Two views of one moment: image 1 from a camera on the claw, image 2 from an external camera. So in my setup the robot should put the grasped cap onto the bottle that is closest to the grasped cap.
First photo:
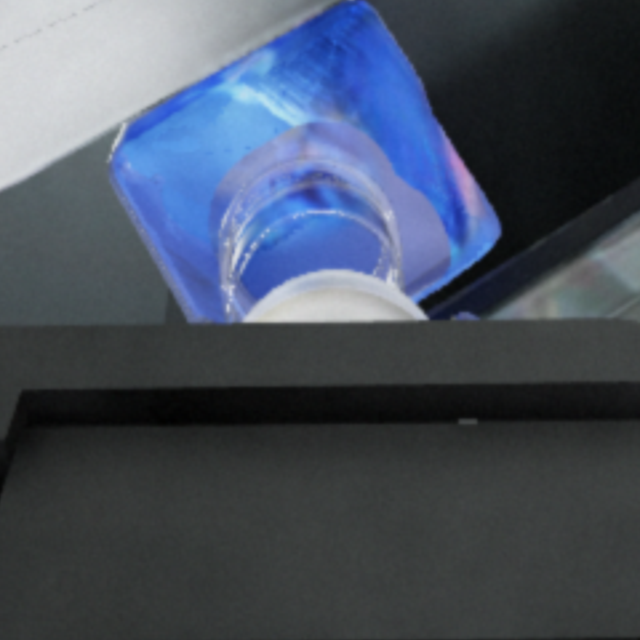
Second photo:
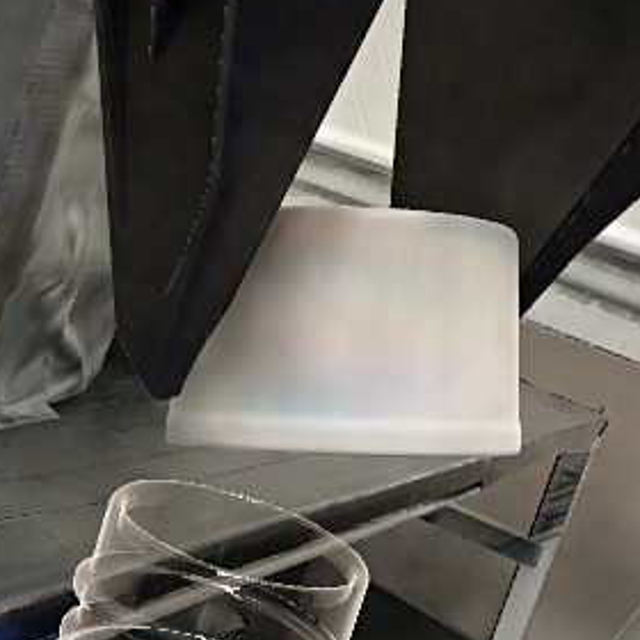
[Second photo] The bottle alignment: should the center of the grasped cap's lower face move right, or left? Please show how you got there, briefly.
Leading end at [343, 446], bottle at [241, 530]
Gap along the axis ≈ 15.3 mm
Pushed straight on, it lands at [301, 568]
Its miss has a component of 68.1 px right
Scale that way ≈ 8.4 px/mm
Offset = 68.1 / 8.4 = 8.1 mm
So: Left
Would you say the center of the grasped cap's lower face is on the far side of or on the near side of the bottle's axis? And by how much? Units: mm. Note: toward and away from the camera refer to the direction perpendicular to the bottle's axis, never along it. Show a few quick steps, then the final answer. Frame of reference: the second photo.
The second photo: leading end at [343, 446], bottle at [241, 530]
The first photo: leading end at [336, 406], bottle at [316, 301]
Let g be the gap along the axis, d the offset away from the second photo's camera, and s the offset to the right in the second photo
s ≈ 8.1 mm
In the second photo it looks 12.7 mm out along the axis: 0.96 g + 0.29 d - 0.01 s = 12.7
In the first photo it looks -0.6 mm across the axis (right is positive): 0.81 d + 0.58 s = -0.6
Solving: g = 15.3 mm, d = -6.5 mm
So: Near side, 6.5 mm
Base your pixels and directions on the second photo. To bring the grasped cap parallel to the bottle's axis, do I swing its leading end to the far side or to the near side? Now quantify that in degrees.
Far side, 10°
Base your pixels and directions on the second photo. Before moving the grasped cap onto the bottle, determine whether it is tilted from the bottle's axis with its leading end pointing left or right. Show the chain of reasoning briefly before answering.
Leading end at [343, 446]
20 mm back along its center line: [349, 273]
If it were straight, that would be at [400, 283]
The difference has a component of 50.8 px left
At about 8.74 px/mm, that's 50.8 / 8.74 = 5.8 mm
Its rear end leans asin(5.8 / 20) = 17° that way, so its leading end points right
So: Right
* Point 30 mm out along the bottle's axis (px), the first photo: [336, 391]
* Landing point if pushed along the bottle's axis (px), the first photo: [326, 359]
